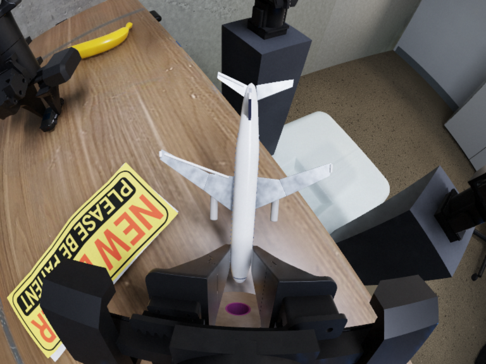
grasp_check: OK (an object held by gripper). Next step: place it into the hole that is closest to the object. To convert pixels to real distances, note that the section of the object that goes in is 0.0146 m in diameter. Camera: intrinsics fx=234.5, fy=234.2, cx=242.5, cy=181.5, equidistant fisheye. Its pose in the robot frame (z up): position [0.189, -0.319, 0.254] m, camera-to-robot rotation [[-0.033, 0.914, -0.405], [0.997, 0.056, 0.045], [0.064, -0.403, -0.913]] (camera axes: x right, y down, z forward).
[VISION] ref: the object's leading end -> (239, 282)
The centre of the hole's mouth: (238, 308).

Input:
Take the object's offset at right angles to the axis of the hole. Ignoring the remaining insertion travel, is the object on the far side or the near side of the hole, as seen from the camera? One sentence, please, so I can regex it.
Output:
It is on the near side.

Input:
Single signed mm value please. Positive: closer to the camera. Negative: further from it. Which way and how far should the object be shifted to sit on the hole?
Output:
-2.8

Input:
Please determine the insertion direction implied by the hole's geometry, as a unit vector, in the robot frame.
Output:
[0.90, 0.00, -0.43]

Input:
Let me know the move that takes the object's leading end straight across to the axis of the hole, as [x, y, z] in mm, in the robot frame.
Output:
[-1.2, 0.5, -2.5]

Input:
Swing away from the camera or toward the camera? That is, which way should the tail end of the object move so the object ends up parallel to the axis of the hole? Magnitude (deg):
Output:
Away, 3 degrees

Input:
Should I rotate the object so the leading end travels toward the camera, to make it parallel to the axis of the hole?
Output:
Yes
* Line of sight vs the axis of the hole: 57 degrees
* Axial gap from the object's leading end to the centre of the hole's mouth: 25.8 mm
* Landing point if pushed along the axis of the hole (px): (237, 310)
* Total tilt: 3 degrees
